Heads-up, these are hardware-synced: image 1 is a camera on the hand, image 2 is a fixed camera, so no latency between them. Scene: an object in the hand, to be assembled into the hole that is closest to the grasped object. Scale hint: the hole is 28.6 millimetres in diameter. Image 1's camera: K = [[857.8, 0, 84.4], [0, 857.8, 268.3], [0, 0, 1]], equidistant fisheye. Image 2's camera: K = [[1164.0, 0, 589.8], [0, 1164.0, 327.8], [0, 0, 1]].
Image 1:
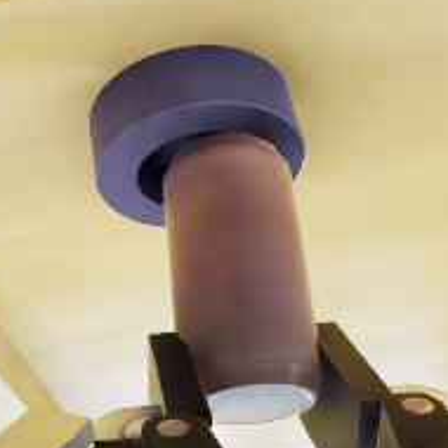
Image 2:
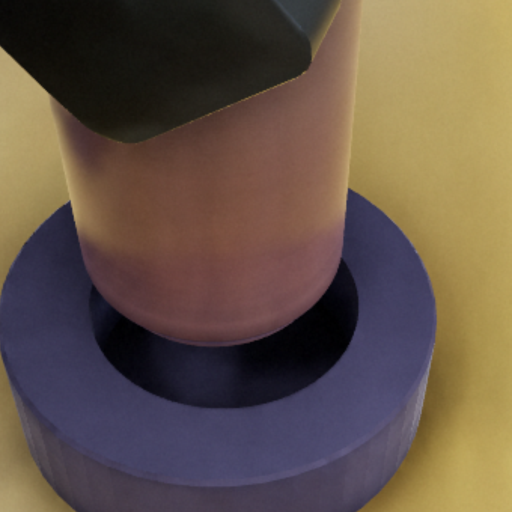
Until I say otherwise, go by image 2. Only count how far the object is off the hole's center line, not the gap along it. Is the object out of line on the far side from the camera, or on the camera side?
On the far side from the camera, 5.4 mm.
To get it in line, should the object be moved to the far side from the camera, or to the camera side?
To the camera side, 5.4 mm.
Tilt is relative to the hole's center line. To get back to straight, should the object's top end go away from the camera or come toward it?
Away
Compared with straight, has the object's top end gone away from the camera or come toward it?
Toward
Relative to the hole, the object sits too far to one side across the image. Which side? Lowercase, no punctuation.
left
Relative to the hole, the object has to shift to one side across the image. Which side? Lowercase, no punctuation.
right
